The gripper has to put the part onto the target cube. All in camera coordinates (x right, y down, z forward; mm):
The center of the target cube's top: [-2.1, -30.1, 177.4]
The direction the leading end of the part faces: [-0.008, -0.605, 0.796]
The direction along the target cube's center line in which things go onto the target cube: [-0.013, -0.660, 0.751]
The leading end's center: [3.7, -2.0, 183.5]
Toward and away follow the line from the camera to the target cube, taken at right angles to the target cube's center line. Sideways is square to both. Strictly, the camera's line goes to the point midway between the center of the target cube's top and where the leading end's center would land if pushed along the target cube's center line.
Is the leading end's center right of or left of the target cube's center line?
right

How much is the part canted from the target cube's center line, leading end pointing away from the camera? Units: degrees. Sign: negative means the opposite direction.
4

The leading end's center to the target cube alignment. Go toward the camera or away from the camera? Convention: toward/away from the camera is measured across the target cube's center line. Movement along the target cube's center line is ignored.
toward

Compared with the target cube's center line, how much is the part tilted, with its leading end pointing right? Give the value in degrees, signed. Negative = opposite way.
0
